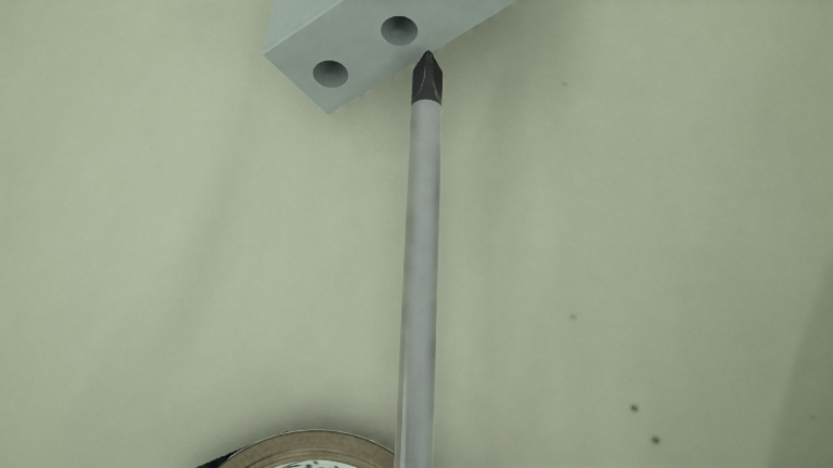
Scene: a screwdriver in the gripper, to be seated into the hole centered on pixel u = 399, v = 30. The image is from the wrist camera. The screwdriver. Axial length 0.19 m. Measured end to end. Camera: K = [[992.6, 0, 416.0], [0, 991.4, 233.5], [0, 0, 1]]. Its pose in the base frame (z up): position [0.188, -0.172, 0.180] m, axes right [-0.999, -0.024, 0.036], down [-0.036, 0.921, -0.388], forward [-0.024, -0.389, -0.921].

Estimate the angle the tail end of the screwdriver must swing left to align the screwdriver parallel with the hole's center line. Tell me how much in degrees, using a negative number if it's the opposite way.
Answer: 1
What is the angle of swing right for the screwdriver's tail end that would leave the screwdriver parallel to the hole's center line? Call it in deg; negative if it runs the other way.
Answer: -1
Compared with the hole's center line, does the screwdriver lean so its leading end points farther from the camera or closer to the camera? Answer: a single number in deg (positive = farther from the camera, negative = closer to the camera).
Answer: -11
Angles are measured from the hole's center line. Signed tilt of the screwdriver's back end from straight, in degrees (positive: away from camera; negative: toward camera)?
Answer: +11°
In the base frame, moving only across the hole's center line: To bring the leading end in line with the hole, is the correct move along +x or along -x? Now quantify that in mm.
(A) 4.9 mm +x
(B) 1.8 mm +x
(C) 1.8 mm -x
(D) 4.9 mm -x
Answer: A
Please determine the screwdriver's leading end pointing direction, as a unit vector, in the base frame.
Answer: [-0.02, -0.99, -0.14]
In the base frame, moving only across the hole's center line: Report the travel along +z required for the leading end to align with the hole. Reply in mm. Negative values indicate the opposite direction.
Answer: 2.3
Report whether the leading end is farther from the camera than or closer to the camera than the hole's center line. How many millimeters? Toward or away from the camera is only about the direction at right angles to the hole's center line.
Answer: 2.4 mm farther
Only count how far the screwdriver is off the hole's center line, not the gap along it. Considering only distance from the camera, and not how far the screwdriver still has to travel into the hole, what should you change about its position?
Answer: Move it closer to the camera
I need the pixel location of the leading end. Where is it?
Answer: [428, 52]
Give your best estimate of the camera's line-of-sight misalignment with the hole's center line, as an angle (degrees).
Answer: 36
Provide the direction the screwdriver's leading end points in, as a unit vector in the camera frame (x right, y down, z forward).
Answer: [0.04, -0.86, 0.52]
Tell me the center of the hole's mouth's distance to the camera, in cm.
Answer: 16.3 cm
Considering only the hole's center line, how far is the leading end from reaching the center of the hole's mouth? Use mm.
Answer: 1.8 mm
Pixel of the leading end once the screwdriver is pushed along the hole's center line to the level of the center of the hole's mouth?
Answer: [428, 45]
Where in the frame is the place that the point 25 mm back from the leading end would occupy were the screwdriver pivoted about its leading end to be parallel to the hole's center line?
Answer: [422, 158]
